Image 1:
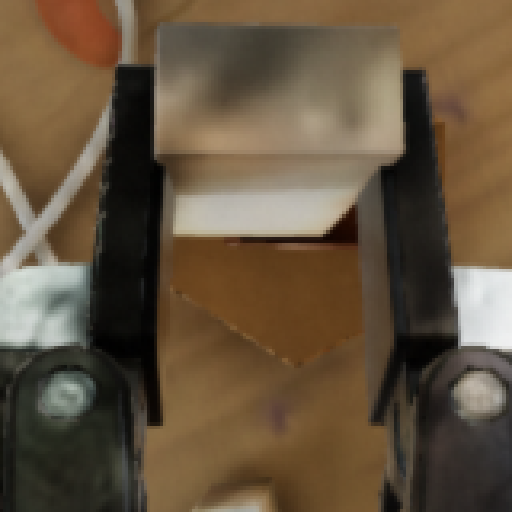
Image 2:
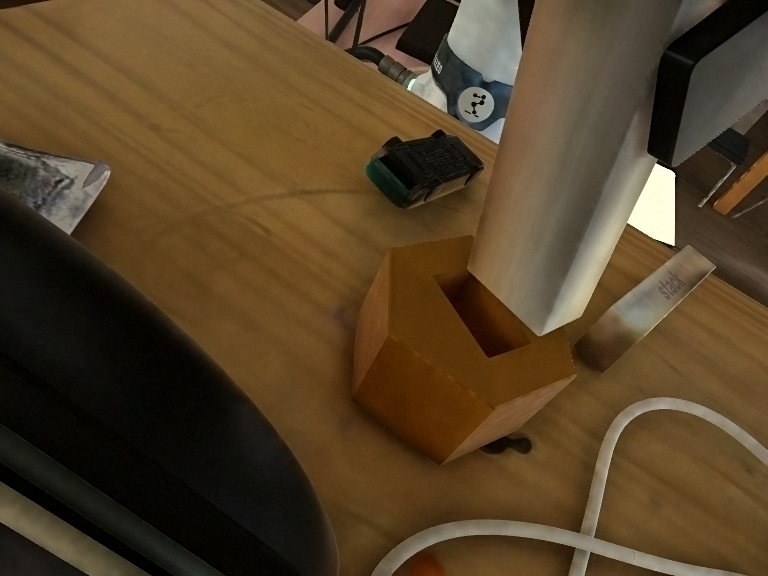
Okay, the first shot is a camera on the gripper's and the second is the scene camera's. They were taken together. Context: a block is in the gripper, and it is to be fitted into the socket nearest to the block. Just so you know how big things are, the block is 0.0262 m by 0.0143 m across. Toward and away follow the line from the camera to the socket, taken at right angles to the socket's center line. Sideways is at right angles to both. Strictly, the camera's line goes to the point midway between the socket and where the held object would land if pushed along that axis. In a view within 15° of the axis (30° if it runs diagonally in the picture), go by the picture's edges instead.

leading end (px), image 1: [248, 194]
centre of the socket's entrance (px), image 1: [299, 204]
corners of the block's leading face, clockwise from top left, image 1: [172, 152], [324, 153], [325, 235], [170, 235]
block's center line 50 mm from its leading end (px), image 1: [265, 136]
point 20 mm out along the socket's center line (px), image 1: [286, 206]
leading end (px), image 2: [521, 292]
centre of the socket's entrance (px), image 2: [481, 308]
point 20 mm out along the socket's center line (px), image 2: [517, 259]
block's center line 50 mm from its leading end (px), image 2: [595, 89]
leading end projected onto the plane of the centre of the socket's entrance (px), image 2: [490, 331]
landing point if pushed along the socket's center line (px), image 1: [262, 194]
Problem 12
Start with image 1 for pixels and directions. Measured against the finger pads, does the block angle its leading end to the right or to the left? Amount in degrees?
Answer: left, 1.3°
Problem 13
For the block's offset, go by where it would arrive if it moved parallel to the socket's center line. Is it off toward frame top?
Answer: Yes
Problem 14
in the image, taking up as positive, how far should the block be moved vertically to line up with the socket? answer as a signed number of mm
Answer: -2.0 mm
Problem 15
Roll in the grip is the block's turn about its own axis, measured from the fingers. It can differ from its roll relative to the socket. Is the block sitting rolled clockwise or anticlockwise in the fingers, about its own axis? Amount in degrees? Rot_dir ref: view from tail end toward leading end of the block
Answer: anticlockwise, 1.0°
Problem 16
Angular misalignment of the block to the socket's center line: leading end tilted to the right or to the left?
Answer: left
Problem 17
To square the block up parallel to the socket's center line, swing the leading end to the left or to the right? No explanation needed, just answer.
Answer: right
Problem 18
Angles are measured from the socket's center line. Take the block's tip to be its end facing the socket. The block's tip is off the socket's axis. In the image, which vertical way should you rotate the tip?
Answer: Up
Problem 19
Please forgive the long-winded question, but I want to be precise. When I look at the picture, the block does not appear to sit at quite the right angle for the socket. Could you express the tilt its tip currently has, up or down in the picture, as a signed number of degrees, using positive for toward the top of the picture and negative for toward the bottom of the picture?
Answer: -8.6°
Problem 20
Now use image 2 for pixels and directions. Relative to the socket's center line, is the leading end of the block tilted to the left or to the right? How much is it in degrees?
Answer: right, 14.1°
